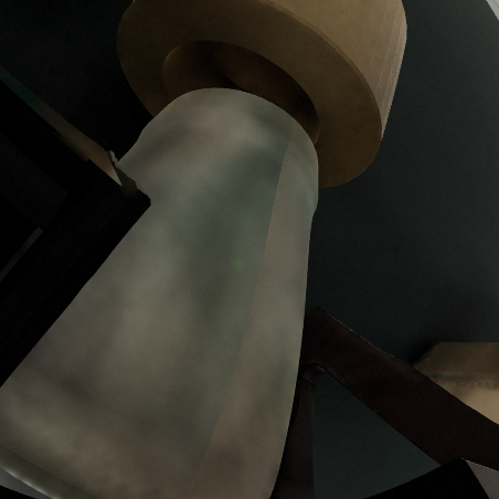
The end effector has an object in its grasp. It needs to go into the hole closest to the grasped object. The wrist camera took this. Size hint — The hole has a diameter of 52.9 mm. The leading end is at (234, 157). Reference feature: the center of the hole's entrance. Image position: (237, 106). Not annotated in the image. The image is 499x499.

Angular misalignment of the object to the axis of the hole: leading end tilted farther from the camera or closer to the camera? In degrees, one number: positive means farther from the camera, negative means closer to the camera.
15

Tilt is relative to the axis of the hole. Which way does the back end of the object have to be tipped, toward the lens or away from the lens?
Away from the lens

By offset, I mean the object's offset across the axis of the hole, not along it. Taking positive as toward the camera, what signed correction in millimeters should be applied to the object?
-6.7 mm

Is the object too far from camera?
No
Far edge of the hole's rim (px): (219, 142)
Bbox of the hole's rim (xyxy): [162, 40, 319, 159]
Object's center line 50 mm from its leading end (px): (157, 319)
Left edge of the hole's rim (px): (163, 65)
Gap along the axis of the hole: 19.1 mm
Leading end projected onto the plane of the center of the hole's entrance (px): (262, 105)
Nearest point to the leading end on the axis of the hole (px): (209, 155)
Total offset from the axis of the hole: 9.3 mm
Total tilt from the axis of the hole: 15°
